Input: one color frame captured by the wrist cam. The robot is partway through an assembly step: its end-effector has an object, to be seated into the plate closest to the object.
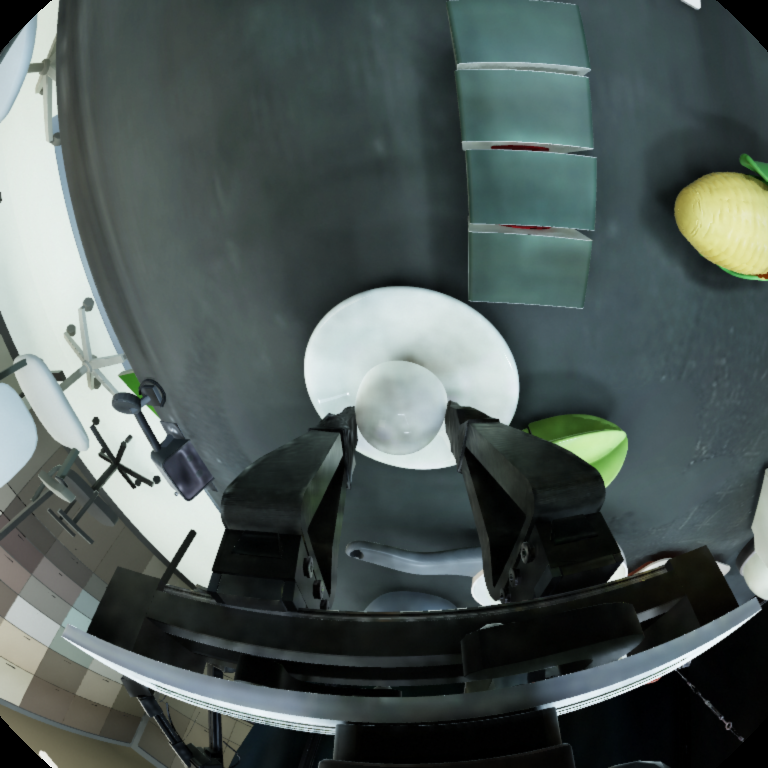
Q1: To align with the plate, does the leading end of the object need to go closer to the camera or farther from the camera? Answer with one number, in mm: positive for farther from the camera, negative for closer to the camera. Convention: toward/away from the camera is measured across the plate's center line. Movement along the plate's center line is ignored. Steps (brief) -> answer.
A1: Leading end at (403, 398), plate at (405, 394)
Gap along the axis ≈ 7.5 mm
Pushed straight in, it lands at (406, 388)
Its miss has a component of 6.2 px closer to the camera
Scale that way ≈ 1.79 px/mm
Offset = 6.2 / 1.79 = 3.5 mm
So: +3.5
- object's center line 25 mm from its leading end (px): (390, 437)
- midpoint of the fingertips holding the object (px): (401, 410)
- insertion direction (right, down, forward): [0.22, -0.56, 0.80]
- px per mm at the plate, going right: 2.2
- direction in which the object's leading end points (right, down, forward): [0.22, -0.56, 0.80]
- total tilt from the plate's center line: 1°
